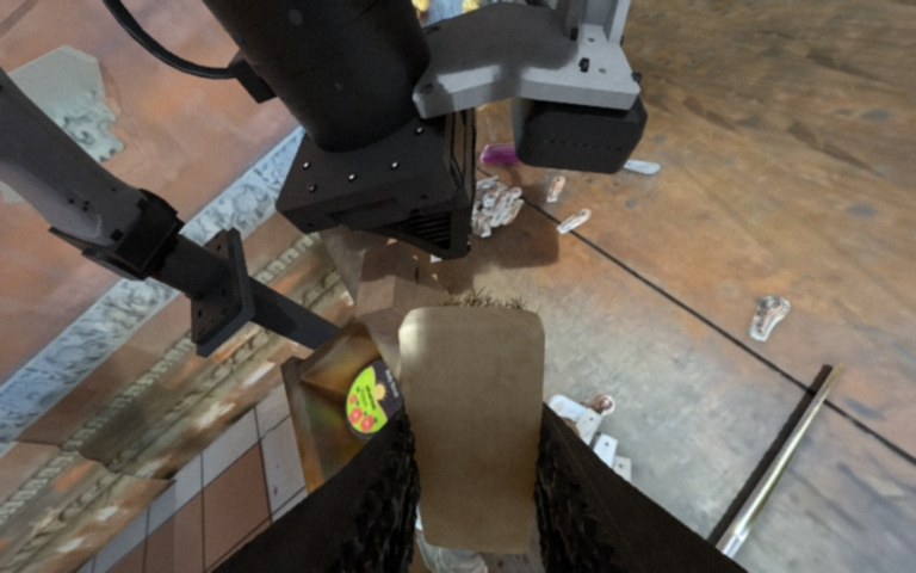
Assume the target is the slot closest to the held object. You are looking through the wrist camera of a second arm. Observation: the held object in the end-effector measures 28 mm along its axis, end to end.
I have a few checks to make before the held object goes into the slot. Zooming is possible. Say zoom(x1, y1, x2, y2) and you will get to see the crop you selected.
zoom(360, 210, 480, 330)
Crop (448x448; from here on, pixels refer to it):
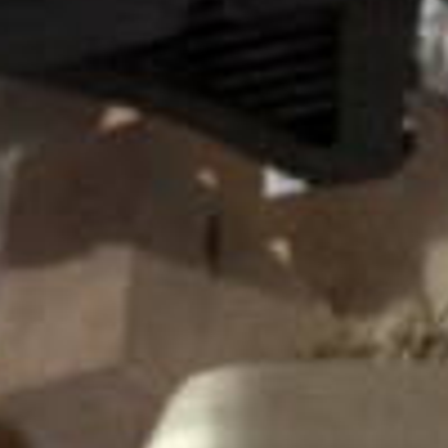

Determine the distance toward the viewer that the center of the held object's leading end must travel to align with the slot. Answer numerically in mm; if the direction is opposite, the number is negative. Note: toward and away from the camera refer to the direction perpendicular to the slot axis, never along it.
3

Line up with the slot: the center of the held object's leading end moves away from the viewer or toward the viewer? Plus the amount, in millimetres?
toward, 3 mm

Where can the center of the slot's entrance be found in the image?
(211, 242)

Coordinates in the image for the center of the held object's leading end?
(266, 177)

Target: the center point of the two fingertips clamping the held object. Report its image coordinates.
(360, 148)

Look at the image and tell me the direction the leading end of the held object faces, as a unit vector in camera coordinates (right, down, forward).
[-0.90, 0.23, 0.36]

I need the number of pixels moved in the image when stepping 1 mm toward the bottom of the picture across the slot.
5.7

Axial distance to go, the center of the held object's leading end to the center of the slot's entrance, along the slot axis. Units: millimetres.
12 mm

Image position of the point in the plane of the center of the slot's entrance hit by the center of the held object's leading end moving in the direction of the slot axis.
(204, 196)

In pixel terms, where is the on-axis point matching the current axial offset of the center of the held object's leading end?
(274, 224)
